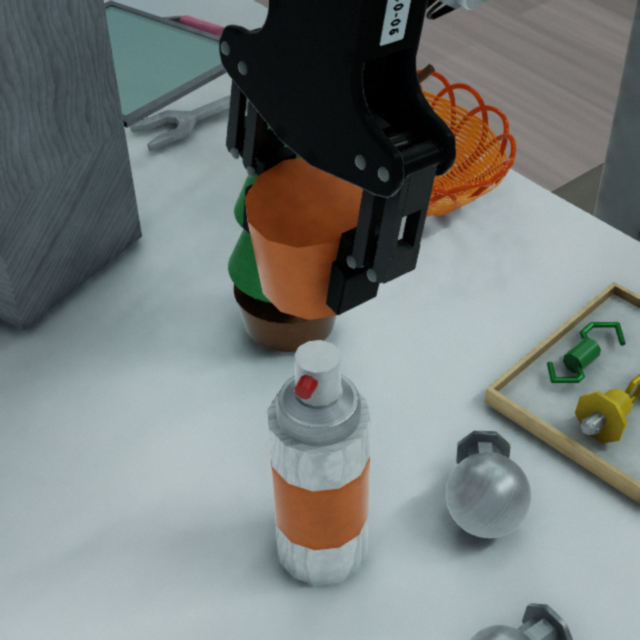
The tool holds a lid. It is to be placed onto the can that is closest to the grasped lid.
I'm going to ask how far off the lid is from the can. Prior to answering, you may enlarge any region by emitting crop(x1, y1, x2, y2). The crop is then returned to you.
crop(190, 80, 480, 370)
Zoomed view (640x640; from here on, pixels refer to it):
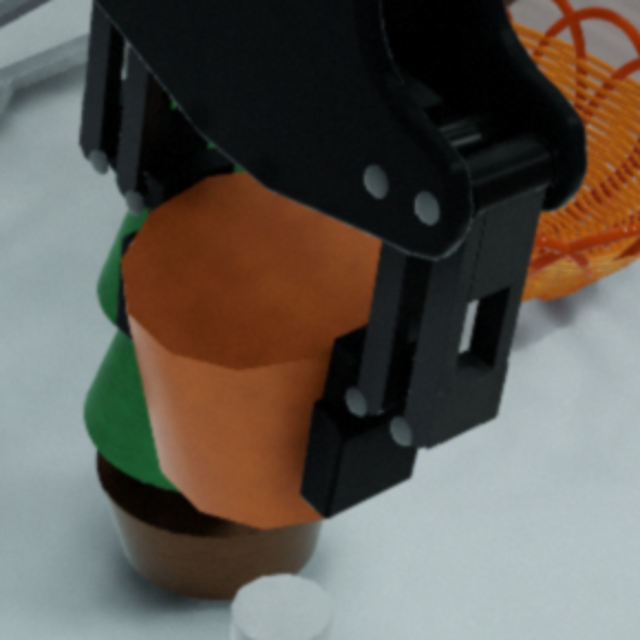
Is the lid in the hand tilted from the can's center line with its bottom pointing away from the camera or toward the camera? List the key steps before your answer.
If it were straight, the lid would be seen about 49° from end-on
It's seen about 40° from end-on
Its top leans 49 - 40 = 9° toward the camera, so its bottom points away from the camera
Answer: away
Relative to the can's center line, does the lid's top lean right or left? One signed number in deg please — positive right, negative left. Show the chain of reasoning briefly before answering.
Bottom at (281, 427)
30 mm back along its center line: (263, 307)
If it were straight, that would be at (278, 284)
The difference has a component of 14.8 px left
At about 6.28 px/mm, that's 14.8 / 6.28 = 2.4 mm
Its top leans asin(2.4 / 30) = 5° that way, so its bottom points right
Answer: -5
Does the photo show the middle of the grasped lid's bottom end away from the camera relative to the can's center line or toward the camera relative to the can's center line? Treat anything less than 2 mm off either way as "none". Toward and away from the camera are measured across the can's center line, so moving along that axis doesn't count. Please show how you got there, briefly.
Bottom at (281, 427), can at (281, 608)
Gap along the axis ≈ 38.5 mm
Pushed straight on, it lands at (284, 590)
Its miss has a component of 18.6 px away from the camera
Scale that way ≈ 3.93 px/mm
Offset = 18.6 / 3.93 = 4.7 mm
Answer: away
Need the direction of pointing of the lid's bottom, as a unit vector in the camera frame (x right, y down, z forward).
[0.09, 0.60, 0.80]
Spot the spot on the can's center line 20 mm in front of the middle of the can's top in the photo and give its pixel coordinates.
(279, 526)
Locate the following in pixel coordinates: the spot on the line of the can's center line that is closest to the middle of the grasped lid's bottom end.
(277, 445)
